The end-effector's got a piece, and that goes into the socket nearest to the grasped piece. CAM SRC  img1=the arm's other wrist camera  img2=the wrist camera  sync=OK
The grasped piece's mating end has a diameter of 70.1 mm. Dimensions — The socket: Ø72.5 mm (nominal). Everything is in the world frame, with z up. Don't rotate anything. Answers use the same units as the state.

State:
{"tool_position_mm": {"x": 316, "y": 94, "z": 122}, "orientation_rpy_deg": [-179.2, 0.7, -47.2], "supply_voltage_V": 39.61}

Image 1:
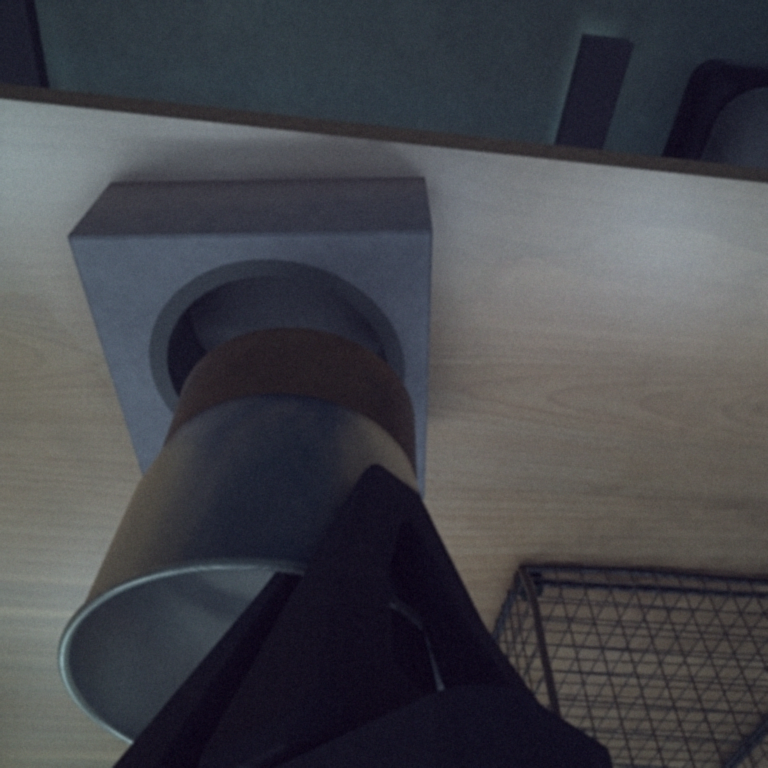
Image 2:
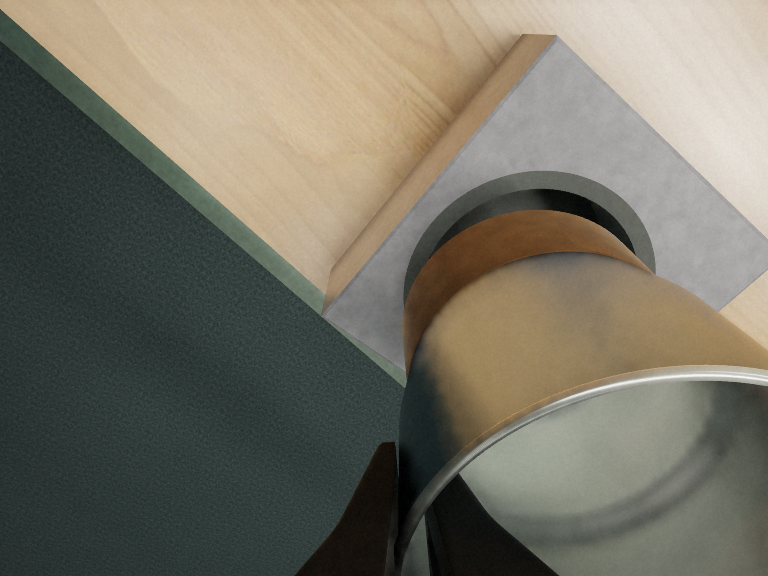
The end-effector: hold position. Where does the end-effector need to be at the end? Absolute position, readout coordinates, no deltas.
{"x": 316, "y": 94, "z": 122}
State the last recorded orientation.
[-179.2, 0.7, -47.2]
